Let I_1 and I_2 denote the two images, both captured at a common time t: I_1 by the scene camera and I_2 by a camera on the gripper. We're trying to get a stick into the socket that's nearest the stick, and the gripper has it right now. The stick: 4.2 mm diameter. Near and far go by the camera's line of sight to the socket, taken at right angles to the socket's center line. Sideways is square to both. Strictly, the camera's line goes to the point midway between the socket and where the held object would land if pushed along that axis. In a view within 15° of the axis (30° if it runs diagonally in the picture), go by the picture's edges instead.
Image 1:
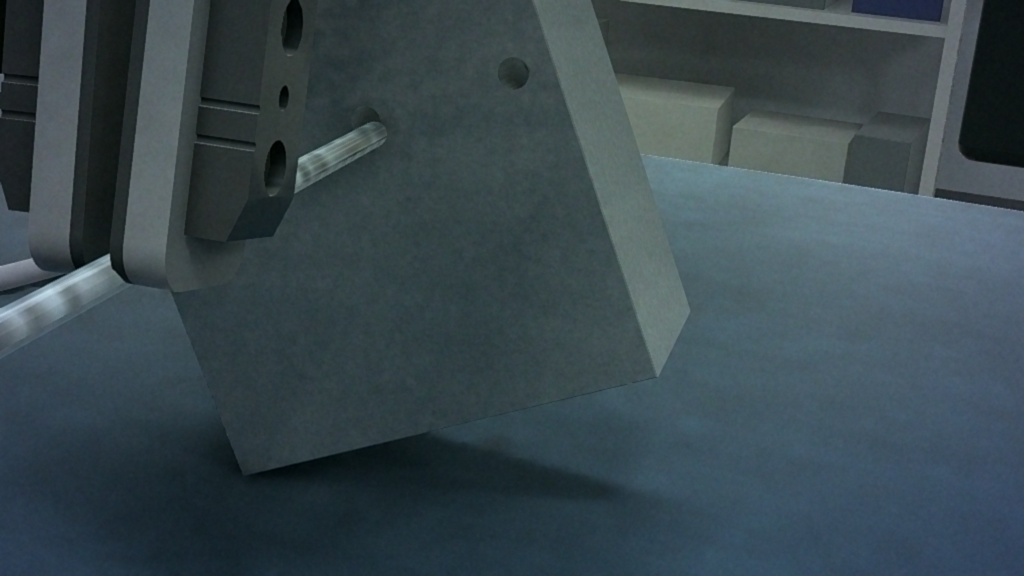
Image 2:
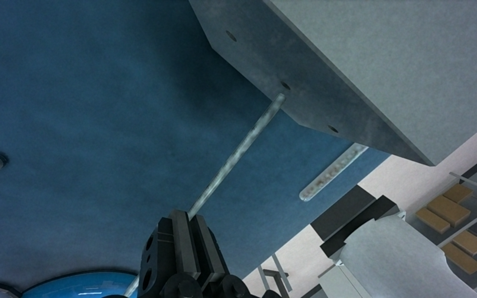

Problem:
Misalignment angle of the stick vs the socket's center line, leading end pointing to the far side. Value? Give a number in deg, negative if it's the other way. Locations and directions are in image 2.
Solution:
0

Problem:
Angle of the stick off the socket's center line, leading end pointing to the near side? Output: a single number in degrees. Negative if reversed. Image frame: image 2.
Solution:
0

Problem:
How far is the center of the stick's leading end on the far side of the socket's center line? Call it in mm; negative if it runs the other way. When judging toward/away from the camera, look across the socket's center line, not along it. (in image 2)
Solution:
3

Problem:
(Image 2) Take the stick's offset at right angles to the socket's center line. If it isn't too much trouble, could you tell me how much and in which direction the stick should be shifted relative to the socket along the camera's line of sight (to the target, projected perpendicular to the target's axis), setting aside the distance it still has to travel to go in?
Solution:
3 mm toward the camera

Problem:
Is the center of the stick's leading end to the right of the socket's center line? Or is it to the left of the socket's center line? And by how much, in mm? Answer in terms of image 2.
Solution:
right, 2 mm

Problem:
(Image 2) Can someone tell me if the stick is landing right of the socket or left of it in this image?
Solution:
It's landing right of it.

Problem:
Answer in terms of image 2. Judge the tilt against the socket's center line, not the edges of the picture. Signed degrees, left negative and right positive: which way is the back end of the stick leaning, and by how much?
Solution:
+2°
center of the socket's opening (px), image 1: (365, 121)
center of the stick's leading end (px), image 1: (377, 132)
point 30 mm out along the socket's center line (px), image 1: (297, 154)
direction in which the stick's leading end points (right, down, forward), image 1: [0.23, -0.27, 0.93]
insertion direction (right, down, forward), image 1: [0.26, -0.28, 0.92]
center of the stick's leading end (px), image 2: (283, 95)
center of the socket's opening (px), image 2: (285, 85)
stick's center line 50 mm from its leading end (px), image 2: (217, 179)
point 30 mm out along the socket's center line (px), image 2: (239, 140)
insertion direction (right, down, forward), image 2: [0.63, -0.75, -0.21]
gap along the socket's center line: 3 mm
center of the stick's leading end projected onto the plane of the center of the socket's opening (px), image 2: (288, 90)
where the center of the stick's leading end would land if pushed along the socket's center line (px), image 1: (382, 129)

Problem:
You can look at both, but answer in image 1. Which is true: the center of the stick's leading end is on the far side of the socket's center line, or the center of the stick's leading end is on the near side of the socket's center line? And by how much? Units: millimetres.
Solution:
near side, 2 mm
